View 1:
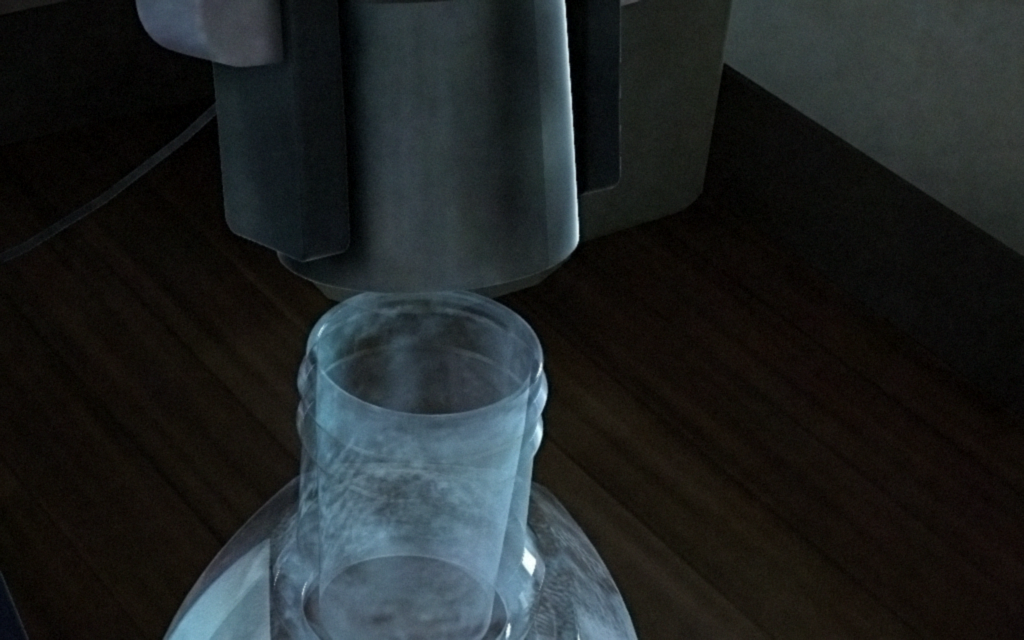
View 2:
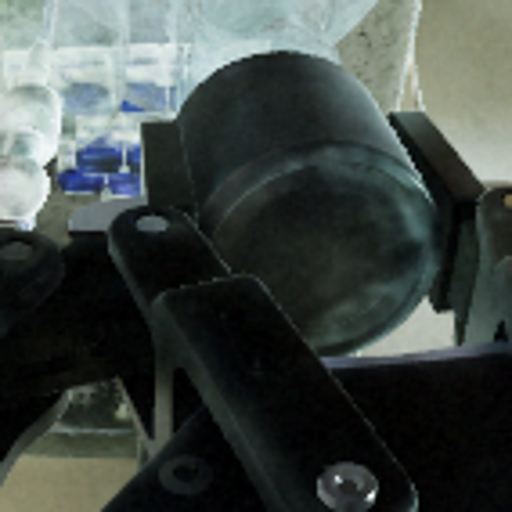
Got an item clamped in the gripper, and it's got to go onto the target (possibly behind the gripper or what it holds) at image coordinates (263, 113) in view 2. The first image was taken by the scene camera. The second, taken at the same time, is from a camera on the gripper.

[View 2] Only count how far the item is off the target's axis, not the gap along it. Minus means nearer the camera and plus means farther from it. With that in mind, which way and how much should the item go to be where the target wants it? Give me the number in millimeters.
+2.6 mm
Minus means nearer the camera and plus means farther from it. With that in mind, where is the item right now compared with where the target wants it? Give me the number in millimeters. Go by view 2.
-2.6 mm
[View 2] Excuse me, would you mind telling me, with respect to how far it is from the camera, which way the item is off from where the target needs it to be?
Too near the camera
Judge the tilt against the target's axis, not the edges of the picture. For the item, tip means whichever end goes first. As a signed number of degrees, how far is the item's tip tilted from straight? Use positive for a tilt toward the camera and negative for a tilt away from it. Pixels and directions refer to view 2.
-15.1°
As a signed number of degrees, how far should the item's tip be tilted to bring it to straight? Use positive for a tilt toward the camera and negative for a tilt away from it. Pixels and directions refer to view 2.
+15.1°
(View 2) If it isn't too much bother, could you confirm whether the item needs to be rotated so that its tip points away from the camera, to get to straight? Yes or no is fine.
No
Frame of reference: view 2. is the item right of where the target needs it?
yes
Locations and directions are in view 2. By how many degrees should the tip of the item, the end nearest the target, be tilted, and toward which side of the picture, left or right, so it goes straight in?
5.8° to the right
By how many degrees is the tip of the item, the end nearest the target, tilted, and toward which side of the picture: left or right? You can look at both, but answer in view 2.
5.8° to the left
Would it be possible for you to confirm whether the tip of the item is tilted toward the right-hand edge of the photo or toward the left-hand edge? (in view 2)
It is tilted toward the left-hand edge.
